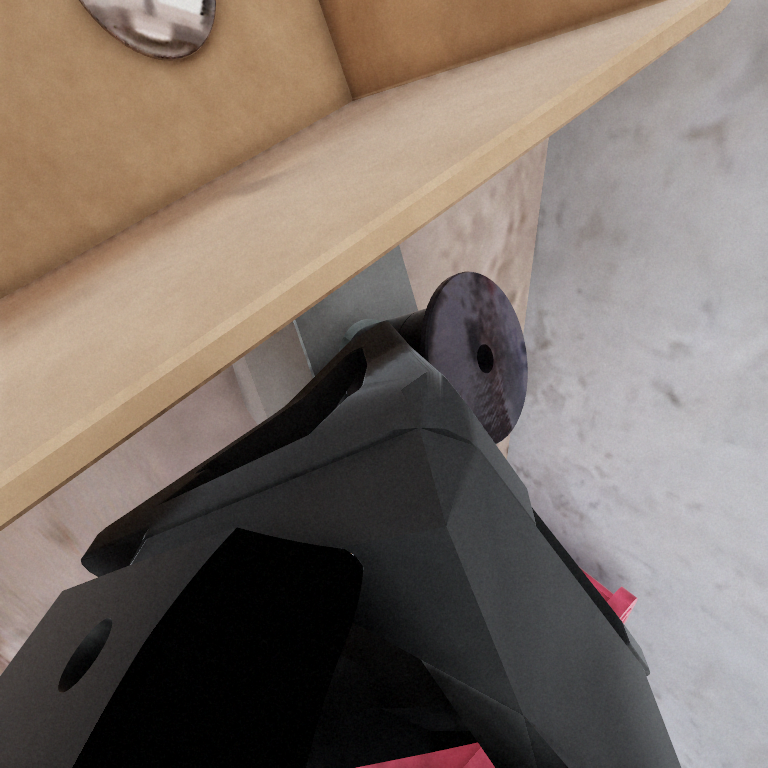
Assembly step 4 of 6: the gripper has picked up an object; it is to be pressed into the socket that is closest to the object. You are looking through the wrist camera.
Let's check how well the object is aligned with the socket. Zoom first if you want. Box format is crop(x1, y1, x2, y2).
crop(280, 220, 590, 530)
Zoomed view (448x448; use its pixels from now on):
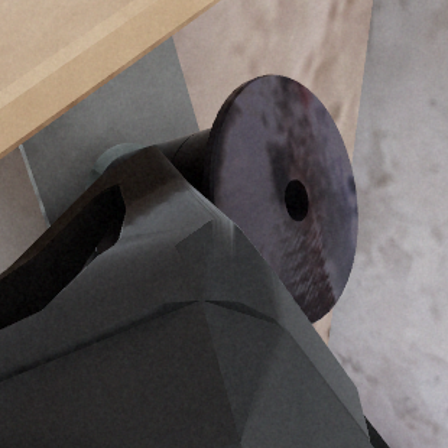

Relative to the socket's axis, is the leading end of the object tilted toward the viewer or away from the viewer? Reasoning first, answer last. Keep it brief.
If it were straight, the object would be seen about 45° from end-on
It's seen about 42° from end-on
Its tail end leans 45 - 42 = 3° toward the viewer, so its leading end points away from the viewer
Final answer: Away

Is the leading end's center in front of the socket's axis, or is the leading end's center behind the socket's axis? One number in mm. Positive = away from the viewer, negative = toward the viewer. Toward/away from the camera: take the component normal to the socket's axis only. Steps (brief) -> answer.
Leading end at (145, 221), socket at (140, 212)
Gap along the axis ≈ 6.7 mm
Pushed straight in, it lands at (127, 224)
Its miss has a component of 15.3 px toward the viewer
Scale that way ≈ 2.73 px/mm
Offset = 15.3 / 2.73 = 5.6 mm
Final answer: -5.6

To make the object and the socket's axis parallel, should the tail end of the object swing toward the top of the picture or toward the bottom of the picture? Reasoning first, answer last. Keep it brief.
Leading end at (145, 221)
30 mm back along its center line: (240, 208)
If it were straight, that would be at (244, 203)
The difference has a component of 4.1 px toward the bottom of the picture
At about 4.78 px/mm, that's 4.1 / 4.78 = 0.9 mm
Its tail end leans asin(0.9 / 30) = 2° that way, so its leading end points toward the top of the picture
Final answer: Up
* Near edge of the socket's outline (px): (86, 222)
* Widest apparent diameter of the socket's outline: 142 px
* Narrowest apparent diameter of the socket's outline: 101 px
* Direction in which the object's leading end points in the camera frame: [-0.66, 0.07, 0.74]
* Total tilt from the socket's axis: 4°
